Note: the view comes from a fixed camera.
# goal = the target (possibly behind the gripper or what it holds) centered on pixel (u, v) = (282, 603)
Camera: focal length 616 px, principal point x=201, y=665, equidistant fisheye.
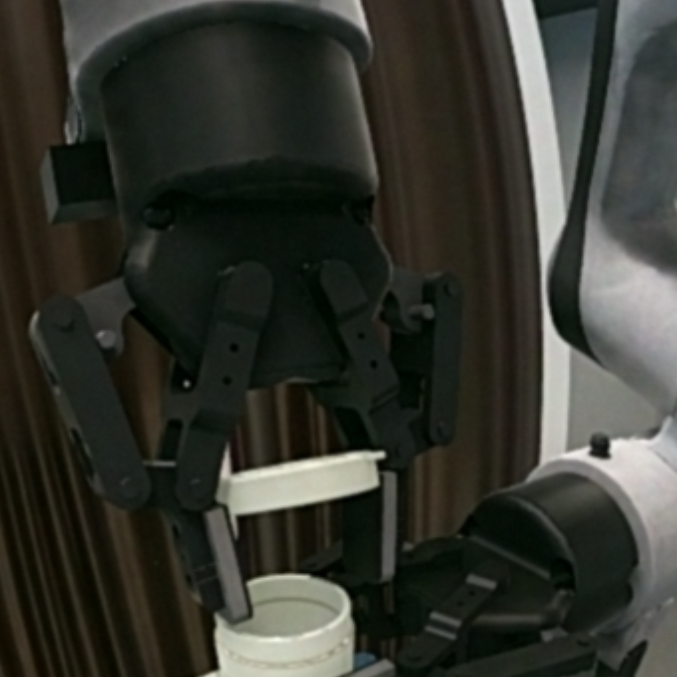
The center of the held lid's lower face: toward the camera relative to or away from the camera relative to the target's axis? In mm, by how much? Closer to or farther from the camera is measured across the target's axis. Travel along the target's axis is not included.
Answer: away, 0.9 mm
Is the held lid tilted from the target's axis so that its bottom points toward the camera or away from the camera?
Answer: toward
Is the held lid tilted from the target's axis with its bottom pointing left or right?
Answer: right
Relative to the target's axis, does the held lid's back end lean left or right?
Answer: left
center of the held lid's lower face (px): x=294, y=498
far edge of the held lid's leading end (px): x=294, y=492
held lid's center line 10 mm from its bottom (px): x=288, y=466
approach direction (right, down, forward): [0.14, 0.83, 0.54]
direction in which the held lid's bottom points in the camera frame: [0.22, 0.93, 0.31]
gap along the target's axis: 36.2 mm
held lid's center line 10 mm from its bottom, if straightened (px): x=291, y=467
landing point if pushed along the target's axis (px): x=302, y=601
